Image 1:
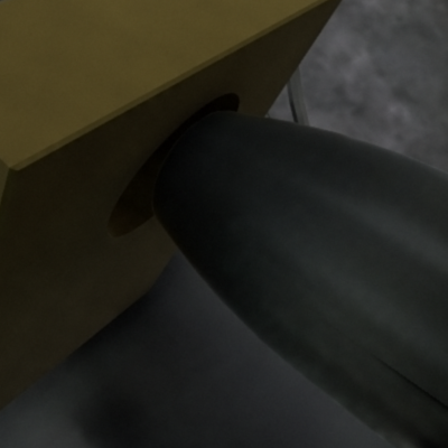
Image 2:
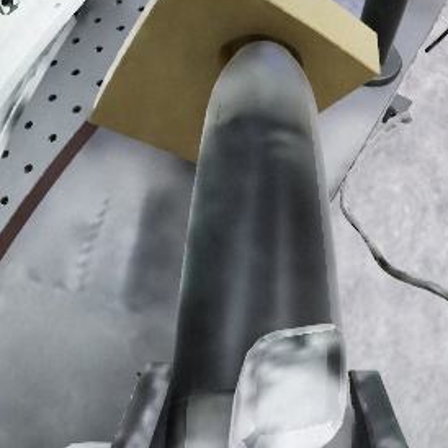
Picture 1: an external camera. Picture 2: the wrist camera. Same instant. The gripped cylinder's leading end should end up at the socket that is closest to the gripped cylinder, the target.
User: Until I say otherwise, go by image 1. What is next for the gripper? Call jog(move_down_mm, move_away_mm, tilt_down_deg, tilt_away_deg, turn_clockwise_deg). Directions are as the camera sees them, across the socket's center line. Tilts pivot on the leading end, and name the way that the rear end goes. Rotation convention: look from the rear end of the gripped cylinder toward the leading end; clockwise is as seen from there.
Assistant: jog(2.8, 3.7, 7, 13, 0)
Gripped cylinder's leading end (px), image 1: (191, 165)
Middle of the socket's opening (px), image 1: (173, 169)
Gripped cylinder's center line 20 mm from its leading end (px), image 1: (279, 220)
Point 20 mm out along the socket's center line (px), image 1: (251, 235)
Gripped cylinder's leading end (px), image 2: (262, 65)
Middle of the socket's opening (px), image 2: (258, 67)
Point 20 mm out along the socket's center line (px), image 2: (253, 102)
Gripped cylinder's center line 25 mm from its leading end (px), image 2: (262, 99)
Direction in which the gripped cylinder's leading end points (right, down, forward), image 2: [-0.03, -0.83, 0.55]
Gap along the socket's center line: 3.1 mm
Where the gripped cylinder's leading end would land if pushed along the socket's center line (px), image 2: (263, 60)
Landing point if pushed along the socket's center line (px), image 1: (179, 155)

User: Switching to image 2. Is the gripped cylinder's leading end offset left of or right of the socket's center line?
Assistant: Right
